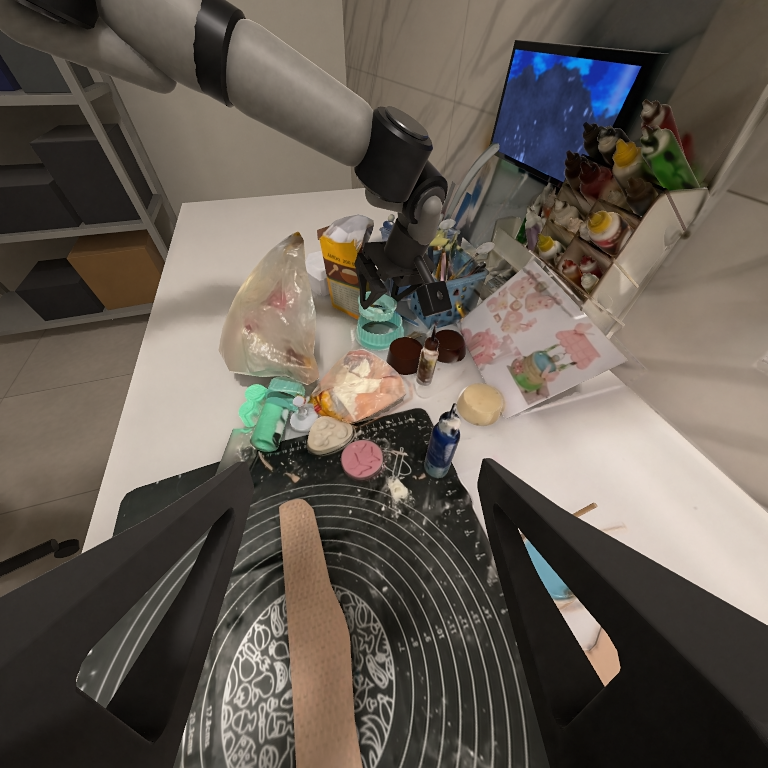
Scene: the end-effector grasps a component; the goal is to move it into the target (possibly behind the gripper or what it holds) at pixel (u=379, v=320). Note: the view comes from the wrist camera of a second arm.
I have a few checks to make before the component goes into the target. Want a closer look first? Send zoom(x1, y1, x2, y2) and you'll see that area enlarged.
zoom(330, 270, 430, 370)
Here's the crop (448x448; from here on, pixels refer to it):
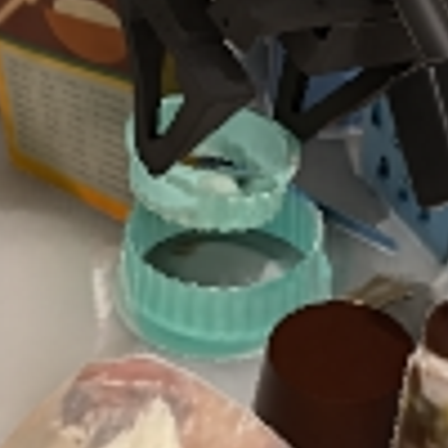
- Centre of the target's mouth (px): (223, 225)
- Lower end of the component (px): (206, 191)
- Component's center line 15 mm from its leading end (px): (211, 157)
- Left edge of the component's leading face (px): (127, 180)
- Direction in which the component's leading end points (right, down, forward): [-0.16, 0.74, 0.66]
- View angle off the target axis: 53 degrees
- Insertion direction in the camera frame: [-0.02, 0.65, 0.76]
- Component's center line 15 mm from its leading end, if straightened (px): (206, 159)
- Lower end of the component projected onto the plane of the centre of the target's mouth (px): (206, 209)
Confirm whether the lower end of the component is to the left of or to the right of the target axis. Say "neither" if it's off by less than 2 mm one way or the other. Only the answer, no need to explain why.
Left
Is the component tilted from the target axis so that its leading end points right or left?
Left
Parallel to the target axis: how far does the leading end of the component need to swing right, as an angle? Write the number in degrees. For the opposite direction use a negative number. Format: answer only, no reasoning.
8
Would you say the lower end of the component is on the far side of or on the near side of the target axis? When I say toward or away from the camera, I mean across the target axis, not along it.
Far side
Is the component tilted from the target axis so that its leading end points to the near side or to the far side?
Near side
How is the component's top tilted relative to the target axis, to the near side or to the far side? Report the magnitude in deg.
7 degrees to the far side
